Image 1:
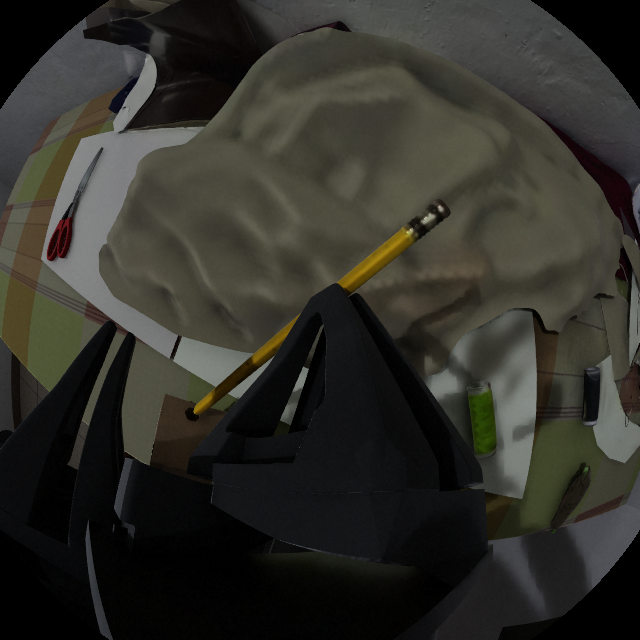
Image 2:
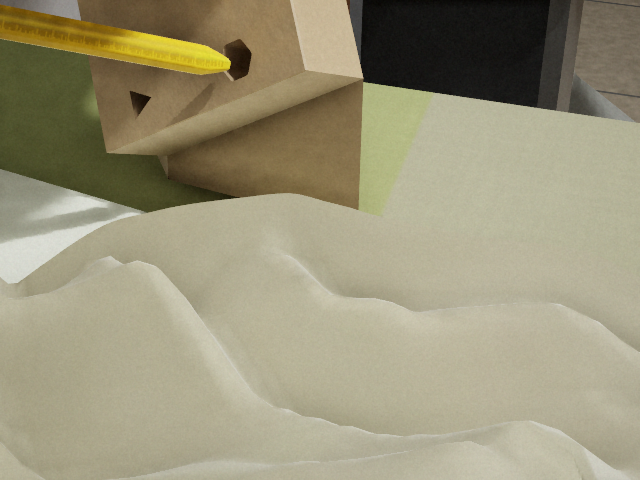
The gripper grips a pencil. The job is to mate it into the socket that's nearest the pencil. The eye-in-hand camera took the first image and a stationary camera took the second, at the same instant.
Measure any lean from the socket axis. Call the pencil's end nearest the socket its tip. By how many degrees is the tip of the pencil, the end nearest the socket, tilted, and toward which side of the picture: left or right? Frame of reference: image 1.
13° to the left
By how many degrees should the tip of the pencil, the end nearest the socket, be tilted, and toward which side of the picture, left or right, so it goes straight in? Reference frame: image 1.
13° to the right
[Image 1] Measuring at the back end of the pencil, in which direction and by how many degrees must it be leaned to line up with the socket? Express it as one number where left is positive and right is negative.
+13°
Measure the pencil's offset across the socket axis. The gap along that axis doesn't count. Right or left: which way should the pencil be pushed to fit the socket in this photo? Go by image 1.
It should be pushed to the left.
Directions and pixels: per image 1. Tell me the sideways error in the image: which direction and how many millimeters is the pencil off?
Right, 1.4 mm
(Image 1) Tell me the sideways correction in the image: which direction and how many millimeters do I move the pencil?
Left, 1.4 mm
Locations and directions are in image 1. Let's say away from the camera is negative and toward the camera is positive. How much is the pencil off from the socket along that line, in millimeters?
-1.3 mm
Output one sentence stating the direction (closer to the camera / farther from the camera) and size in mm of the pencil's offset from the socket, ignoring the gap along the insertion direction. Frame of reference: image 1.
The pencil is 1.3 mm farther from the camera.
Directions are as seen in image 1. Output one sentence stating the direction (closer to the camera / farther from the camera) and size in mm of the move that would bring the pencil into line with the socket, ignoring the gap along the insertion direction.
Move it 1.3 mm closer to the camera.
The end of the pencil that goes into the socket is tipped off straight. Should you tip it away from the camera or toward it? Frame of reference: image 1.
toward
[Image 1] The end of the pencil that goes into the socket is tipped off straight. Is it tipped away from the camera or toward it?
away
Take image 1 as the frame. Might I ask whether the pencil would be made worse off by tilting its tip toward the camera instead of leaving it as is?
No
